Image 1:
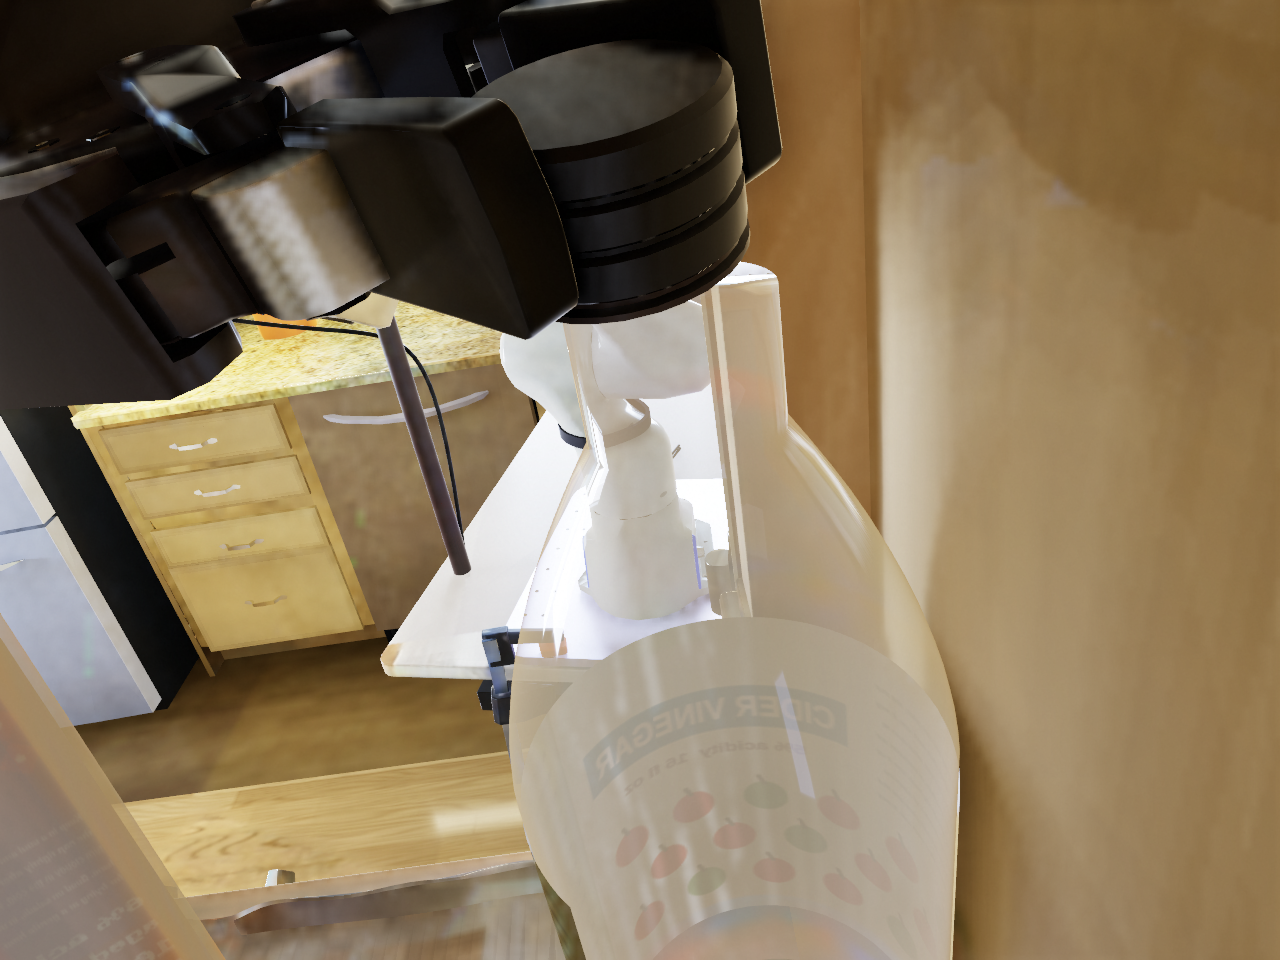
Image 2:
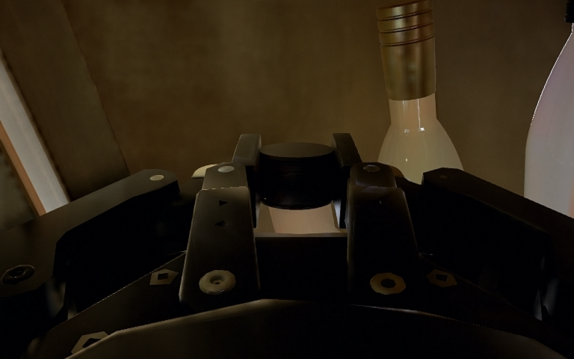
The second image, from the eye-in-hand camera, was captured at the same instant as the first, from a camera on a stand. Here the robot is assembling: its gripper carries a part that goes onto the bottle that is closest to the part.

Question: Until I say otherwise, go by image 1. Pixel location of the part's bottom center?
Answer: [623, 252]
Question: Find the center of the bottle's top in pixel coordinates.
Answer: [668, 294]
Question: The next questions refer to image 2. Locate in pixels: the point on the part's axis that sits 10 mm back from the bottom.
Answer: [296, 172]
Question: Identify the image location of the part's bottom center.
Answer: [296, 197]
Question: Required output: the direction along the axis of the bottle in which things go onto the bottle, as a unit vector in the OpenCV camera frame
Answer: [0.20, 0.89, 0.40]
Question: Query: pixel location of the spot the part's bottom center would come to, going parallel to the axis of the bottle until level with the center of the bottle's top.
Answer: [298, 206]
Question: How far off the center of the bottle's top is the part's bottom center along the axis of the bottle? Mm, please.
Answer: 4.2 mm
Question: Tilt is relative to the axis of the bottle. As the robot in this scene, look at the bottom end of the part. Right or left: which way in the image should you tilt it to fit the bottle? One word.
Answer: right
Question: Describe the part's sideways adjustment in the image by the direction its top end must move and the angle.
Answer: Left, 12°
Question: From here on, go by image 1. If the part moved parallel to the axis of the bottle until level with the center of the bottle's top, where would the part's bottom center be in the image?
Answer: [629, 286]
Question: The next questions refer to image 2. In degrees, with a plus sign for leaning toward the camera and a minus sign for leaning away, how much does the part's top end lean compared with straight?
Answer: -7°
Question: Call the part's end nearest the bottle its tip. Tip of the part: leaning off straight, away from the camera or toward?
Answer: Toward
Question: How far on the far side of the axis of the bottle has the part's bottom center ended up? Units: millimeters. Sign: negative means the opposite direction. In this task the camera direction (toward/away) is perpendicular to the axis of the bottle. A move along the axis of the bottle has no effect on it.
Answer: -6.7
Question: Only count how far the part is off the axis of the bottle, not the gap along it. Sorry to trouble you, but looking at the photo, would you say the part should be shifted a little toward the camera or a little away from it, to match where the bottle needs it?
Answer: away
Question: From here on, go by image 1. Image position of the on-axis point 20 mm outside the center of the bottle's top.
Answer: [642, 107]
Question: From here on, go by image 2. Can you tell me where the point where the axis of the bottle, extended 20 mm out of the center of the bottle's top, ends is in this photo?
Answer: [288, 153]
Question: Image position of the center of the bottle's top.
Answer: [298, 198]
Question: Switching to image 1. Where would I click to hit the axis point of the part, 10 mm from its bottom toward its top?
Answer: [605, 171]
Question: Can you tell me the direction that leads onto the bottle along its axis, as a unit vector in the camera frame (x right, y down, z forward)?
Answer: [0.15, 0.86, 0.49]
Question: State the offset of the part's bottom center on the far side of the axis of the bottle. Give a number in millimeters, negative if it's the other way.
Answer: 5.1
